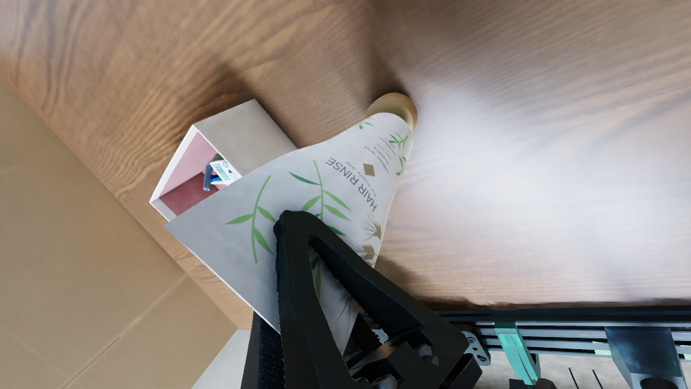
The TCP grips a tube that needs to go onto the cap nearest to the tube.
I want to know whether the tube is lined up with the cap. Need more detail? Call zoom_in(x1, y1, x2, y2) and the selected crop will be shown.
zoom_in(220, 50, 480, 310)
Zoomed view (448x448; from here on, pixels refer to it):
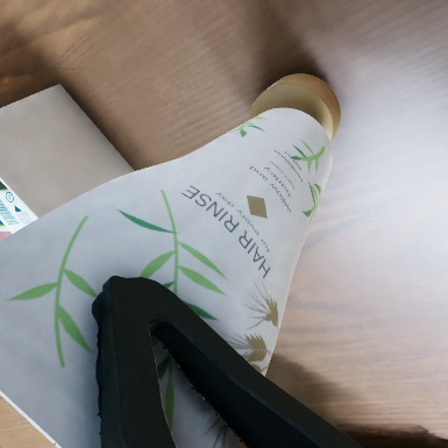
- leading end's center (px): (284, 156)
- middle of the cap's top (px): (288, 129)
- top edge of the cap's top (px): (292, 83)
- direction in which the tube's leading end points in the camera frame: [0.35, -0.45, 0.82]
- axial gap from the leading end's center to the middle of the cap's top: 21.7 mm
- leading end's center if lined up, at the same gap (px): (276, 143)
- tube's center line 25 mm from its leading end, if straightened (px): (269, 176)
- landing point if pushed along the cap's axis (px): (296, 141)
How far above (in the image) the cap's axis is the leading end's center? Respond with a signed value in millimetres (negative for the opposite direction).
-6.1
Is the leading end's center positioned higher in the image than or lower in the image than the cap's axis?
lower
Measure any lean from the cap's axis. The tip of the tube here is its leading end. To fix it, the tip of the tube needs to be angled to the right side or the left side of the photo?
It needs to be angled to the right side.
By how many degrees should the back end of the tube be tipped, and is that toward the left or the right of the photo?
2.7°, toward the left.
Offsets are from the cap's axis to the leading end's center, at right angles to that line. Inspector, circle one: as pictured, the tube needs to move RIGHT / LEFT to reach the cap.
Left
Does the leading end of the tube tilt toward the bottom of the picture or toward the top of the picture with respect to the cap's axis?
down
